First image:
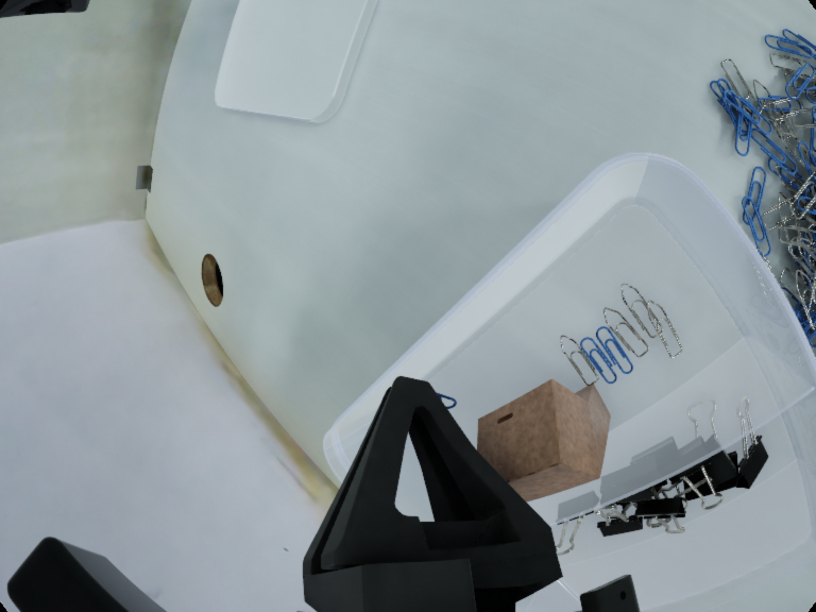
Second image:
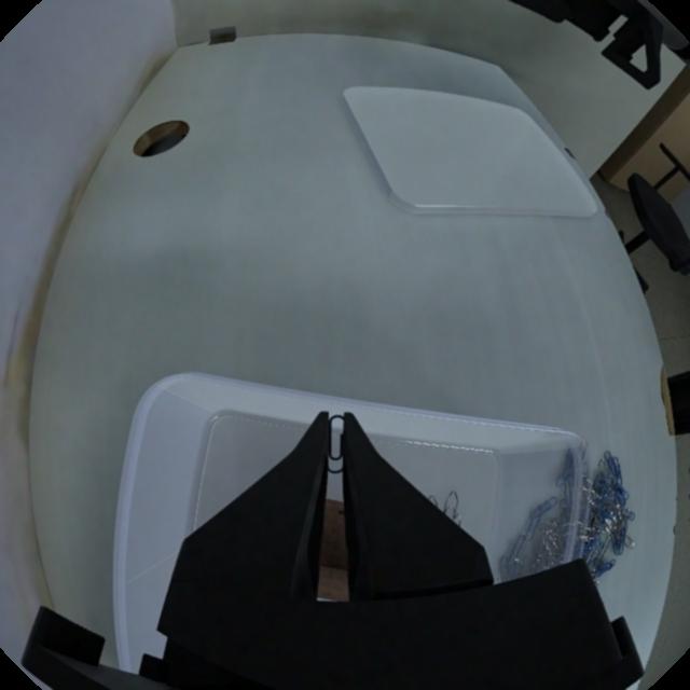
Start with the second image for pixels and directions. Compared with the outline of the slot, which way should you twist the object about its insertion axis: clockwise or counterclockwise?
Twist it clockwise.
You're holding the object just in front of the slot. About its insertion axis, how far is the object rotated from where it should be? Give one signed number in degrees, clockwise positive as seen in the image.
-7°
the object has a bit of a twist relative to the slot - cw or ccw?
ccw
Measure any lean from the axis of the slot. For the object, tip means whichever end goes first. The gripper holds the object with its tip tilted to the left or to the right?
The tip is tilted to the right.
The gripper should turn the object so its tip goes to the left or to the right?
So the tip goes to the left.
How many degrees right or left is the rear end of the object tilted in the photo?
10° left.
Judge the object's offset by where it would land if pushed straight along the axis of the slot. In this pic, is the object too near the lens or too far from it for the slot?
Too far
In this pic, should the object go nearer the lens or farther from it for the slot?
Nearer
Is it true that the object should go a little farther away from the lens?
No
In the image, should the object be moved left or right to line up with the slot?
Right
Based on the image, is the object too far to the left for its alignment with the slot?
Yes
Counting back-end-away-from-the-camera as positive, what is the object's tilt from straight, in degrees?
-3 degrees
